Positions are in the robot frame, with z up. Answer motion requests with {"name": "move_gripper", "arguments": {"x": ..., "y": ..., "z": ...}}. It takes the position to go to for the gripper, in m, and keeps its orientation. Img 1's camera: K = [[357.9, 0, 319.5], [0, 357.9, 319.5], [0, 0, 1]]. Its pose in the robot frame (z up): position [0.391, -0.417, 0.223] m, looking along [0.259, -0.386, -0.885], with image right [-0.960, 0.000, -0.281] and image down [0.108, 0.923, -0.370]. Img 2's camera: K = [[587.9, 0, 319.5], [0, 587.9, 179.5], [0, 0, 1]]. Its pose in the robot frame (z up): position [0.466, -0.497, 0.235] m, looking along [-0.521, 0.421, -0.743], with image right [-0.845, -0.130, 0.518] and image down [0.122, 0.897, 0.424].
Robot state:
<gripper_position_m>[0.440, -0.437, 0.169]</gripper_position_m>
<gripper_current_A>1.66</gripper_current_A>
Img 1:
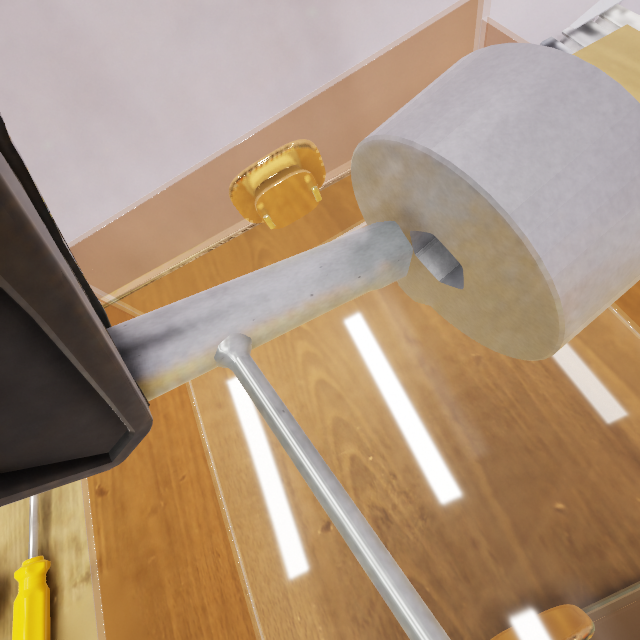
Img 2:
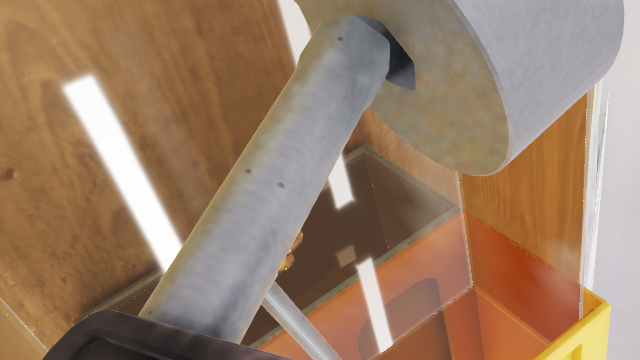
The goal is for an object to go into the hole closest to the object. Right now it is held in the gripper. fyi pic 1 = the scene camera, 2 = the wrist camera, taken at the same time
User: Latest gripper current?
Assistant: 1.66 A

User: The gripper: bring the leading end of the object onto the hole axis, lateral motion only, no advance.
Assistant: {"name": "move_gripper", "arguments": {"x": 0.435, "y": -0.430, "z": 0.164}}
